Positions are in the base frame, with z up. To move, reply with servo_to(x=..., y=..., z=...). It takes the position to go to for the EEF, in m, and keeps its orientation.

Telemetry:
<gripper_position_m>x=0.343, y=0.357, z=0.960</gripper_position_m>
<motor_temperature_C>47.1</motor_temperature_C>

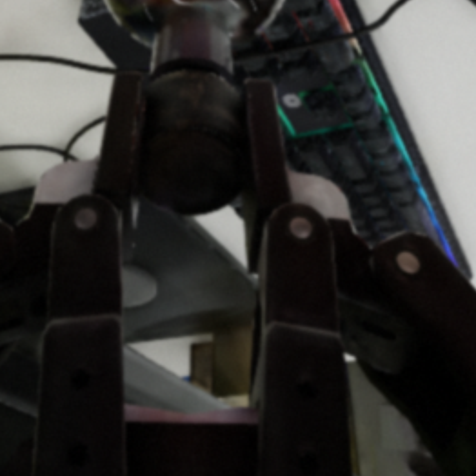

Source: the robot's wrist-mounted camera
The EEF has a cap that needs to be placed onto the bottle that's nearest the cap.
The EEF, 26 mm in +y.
servo_to(x=0.343, y=0.383, z=0.960)

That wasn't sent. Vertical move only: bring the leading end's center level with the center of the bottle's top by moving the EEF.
servo_to(x=0.343, y=0.357, z=0.948)

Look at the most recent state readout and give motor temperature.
47.1 C
